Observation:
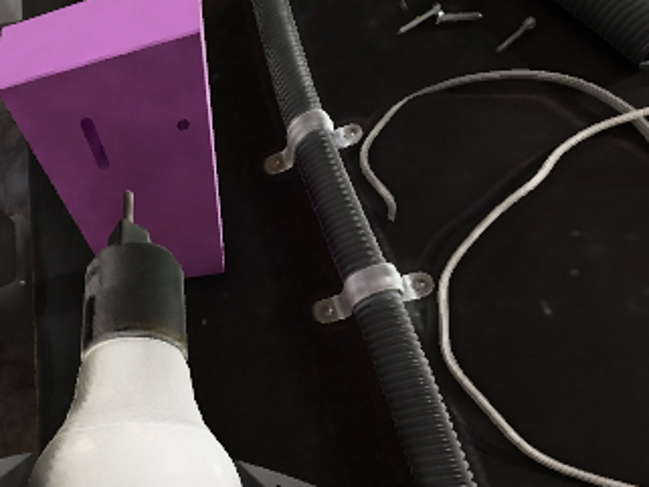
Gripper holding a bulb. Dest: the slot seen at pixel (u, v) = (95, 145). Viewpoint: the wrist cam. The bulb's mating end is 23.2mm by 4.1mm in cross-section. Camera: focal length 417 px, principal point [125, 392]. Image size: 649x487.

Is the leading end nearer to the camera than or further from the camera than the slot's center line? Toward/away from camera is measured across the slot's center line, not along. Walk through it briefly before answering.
Leading end at [134, 214], slot at [95, 145]
Gap along the axis ≈ 26.6 mm
Pushed straight in, it lands at [134, 157]
Its miss has a component of 10.4 px further from the camera
Scale that way ≈ 2.11 px/mm
Offset = 10.4 / 2.11 = 4.9 mm
=> Further
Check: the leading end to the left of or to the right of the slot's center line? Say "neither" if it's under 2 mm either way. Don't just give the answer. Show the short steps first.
Leading end at [134, 214], slot at [95, 145]
Gap along the axis ≈ 26.6 mm
Pushed straight in, it lands at [134, 157]
Its miss has a component of 39.4 px to the right
Scale that way ≈ 2.57 px/mm
Offset = 39.4 / 2.57 = 15.3 mm
=> Right
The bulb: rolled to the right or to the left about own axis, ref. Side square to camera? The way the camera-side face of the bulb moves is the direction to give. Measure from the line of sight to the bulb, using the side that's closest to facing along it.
Left
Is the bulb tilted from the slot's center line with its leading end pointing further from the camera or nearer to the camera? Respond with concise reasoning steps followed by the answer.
If it were straight, the bulb would be seen about 51° from end-on
It's seen about 43° from end-on
Its rear end leans 51 - 43 = 8° nearer to the camera, so its leading end points further from the camera
=> Further
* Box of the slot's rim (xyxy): [80, 117, 109, 169]
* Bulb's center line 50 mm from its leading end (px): [135, 326]
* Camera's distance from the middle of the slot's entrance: 18.6 cm
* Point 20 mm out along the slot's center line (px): [94, 188]
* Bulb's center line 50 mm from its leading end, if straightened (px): [133, 337]
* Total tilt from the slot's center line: 8 degrees
